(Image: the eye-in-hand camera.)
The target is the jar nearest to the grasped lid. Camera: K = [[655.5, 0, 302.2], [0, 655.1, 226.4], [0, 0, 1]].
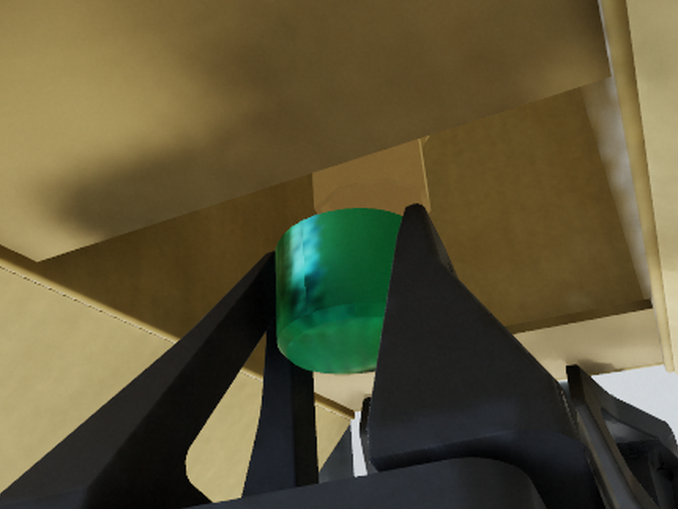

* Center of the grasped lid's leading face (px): (348, 249)
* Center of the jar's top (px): (373, 210)
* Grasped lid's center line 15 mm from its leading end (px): (355, 311)
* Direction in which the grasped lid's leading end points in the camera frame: [-0.06, -0.82, 0.56]
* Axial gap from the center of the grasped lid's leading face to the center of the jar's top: 10.4 mm
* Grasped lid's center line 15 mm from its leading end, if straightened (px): (353, 314)
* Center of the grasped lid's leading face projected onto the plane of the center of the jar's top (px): (345, 208)
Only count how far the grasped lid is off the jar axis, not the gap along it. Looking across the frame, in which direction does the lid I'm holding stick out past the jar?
To the left.
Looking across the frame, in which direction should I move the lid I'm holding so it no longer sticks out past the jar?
To the right.
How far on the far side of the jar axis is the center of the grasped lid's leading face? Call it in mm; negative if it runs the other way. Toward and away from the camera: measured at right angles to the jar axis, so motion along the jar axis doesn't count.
-1.8
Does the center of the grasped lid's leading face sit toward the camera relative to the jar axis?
Yes
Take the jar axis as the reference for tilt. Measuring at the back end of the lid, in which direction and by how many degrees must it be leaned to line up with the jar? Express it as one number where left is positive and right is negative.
+2.1°
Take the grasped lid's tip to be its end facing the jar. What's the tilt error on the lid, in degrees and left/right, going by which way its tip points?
2.1° left
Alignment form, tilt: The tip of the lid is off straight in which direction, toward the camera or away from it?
The tip is off straight by 5.2° away from the camera.
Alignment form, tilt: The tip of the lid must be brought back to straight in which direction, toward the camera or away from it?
The tip must be brought back 5.2° toward the camera.
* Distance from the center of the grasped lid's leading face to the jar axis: 6.4 mm
